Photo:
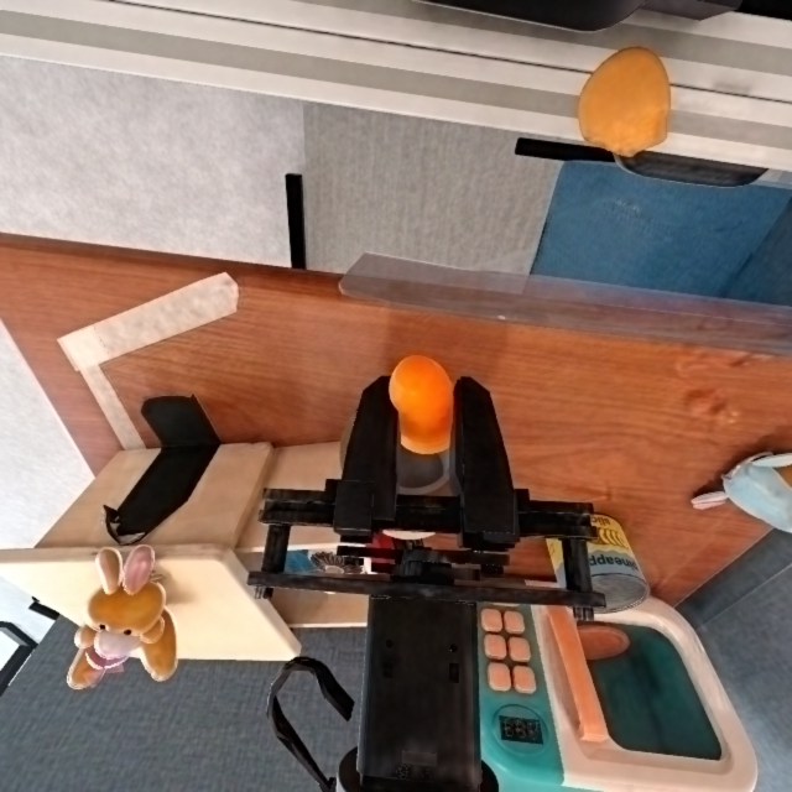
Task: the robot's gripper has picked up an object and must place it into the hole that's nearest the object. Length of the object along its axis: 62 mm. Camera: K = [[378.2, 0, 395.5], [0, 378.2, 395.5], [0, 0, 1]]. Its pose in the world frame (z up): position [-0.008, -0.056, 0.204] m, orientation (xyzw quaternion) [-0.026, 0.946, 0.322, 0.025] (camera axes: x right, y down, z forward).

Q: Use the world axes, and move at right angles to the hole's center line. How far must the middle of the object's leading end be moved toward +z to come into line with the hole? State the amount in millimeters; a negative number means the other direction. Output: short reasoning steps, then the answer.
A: Move to the right ≈ -4.6 mm, along [-0.99, 0.05, 0.10]
Move away from the viewer ≈ -7.9 mm, along [-0.11, -0.44, -0.89]
z: -4.6 × 0.1 + -7.9 × -0.89 = 6.6 mm
Answer: 6.6

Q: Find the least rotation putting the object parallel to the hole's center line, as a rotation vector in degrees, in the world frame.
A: [8, -4, -8]

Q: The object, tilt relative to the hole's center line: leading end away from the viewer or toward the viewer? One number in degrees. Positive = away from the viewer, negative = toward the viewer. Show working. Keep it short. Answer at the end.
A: Leading end at [428, 419]
50 mm back along its center line: [414, 377]
If it were straight, that would be at [440, 358]
The difference has a component of 21.2 px toward the viewer
At about 2.75 px/mm, that's 21.2 / 2.75 = 7.7 mm
Its back end leans asin(7.7 / 50) = 9° that way, so its leading end points away from the viewer
Answer: 9

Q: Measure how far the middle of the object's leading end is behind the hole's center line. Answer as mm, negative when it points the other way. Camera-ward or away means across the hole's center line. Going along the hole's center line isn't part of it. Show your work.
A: Leading end at [428, 419], hole at [412, 449]
Gap along the axis ≈ 20.1 mm
Pushed straight in, it lands at [424, 435]
Its miss has a component of 15.8 px away from the viewer
Scale that way ≈ 1.99 px/mm
Offset = 15.8 / 1.99 = 7.9 mm
Answer: 7.9

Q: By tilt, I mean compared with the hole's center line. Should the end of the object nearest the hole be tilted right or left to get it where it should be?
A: left

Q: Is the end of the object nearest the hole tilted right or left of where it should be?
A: right

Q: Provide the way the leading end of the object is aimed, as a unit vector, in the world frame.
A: [-0.16, 0.82, -0.55]

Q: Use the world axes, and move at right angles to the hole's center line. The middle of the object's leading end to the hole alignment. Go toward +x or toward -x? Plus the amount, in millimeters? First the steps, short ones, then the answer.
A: Move to the right ≈ -4.6 mm, along [-0.99, 0.05, 0.10]
Move away from the viewer ≈ -7.9 mm, along [-0.11, -0.44, -0.89]
x: -4.6 × -0.99 + -7.9 × -0.11 = 5.4 mm
Answer: +x, 5.4 mm
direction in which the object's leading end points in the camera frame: [0.16, 0.32, 0.93]
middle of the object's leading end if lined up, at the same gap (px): [414, 434]
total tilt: 12°
